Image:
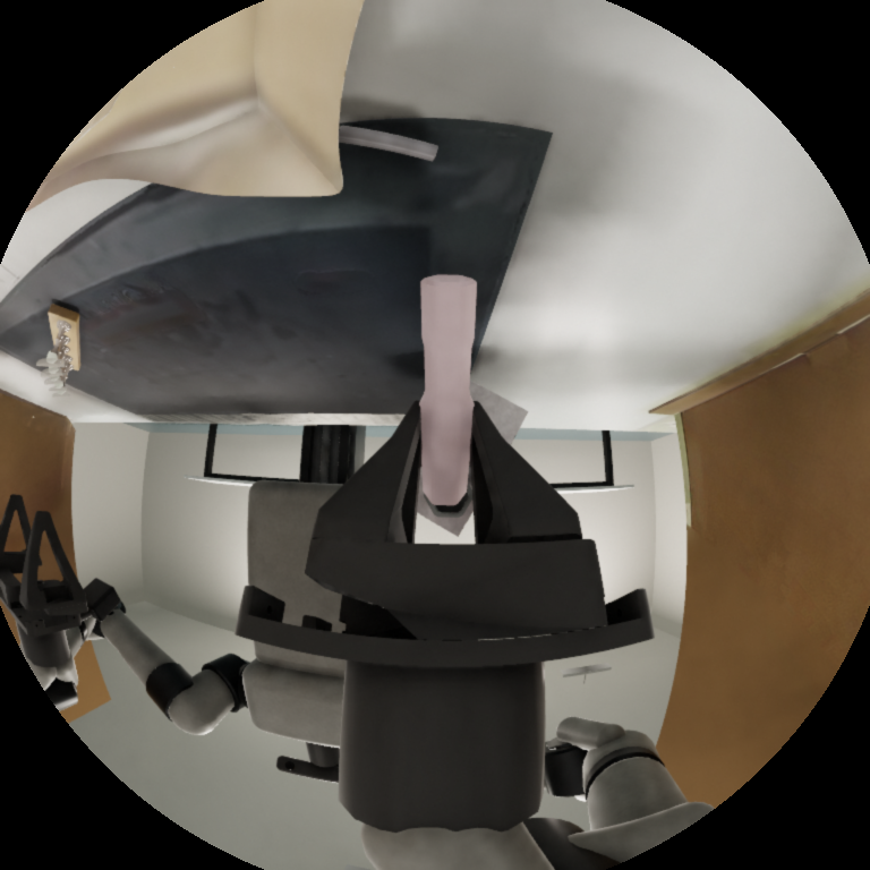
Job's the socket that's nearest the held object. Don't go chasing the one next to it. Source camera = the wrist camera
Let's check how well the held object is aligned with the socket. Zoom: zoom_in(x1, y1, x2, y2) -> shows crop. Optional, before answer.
zoom_in(230, 270, 570, 610)
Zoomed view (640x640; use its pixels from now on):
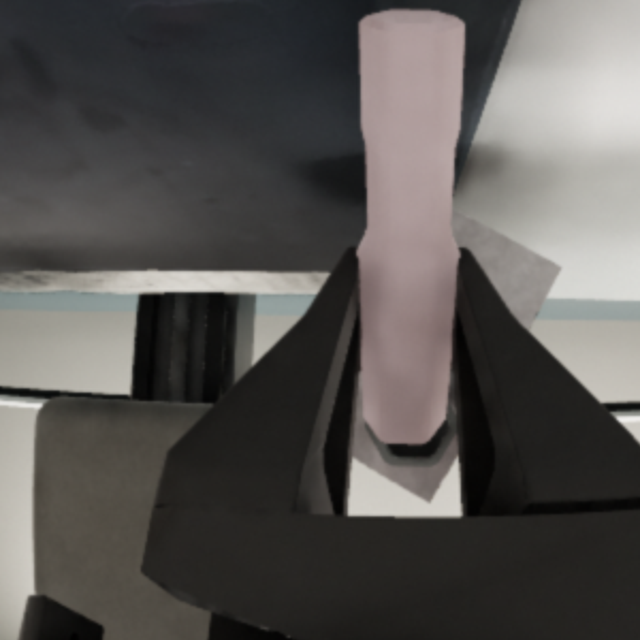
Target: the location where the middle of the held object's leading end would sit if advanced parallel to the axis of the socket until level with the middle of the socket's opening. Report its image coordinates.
(410, 423)
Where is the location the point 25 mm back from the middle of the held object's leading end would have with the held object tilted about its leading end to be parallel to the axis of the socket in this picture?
(398, 414)
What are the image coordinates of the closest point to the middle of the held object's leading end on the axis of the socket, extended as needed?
(405, 419)
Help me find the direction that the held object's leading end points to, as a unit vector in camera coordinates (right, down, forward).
[0.00, 0.79, 0.61]
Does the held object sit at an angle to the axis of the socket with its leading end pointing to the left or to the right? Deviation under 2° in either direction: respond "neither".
Left
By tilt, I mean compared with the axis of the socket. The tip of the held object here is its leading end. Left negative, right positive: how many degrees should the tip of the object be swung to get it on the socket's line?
3°
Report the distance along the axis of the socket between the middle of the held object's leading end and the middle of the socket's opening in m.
Can't tell exactly when looking along the axis: about 0.0370 to 0.0580 m. A look from the side would settle it.
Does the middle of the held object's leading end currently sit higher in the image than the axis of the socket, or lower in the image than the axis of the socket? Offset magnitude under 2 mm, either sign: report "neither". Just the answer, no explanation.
neither
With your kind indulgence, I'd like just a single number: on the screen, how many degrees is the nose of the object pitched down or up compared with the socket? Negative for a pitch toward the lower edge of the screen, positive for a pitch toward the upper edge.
-40°
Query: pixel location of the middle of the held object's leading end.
(404, 418)
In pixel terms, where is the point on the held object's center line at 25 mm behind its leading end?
(406, 350)
